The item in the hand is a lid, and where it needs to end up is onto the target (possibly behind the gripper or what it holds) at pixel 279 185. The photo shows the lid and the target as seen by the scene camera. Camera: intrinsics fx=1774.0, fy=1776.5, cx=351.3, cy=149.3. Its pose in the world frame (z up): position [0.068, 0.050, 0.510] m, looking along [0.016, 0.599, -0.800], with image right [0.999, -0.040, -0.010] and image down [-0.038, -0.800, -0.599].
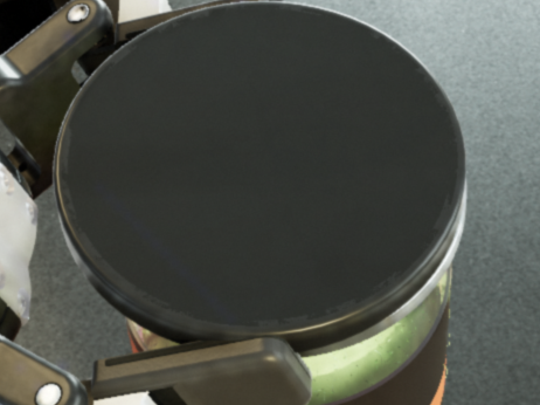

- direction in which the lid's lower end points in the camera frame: [-0.01, 0.59, 0.81]
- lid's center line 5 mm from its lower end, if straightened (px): [260, 166]
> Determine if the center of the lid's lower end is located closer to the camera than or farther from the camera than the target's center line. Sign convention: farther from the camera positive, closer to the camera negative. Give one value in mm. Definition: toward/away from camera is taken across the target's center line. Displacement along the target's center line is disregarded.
-0.4
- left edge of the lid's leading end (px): [57, 195]
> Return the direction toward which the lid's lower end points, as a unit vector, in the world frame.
[-0.02, 0.01, -1.00]
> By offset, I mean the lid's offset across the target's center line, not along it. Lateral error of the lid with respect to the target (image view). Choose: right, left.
Left
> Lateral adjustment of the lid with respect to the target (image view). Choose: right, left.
Right
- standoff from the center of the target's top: 2.5 mm
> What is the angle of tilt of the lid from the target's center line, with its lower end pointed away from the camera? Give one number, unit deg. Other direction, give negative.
1
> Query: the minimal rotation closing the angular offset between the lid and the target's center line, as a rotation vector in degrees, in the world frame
[-1, -1, 0]
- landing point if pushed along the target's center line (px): [262, 188]
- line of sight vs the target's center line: 36 degrees
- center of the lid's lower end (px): [261, 181]
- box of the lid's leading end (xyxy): [58, 26, 463, 357]
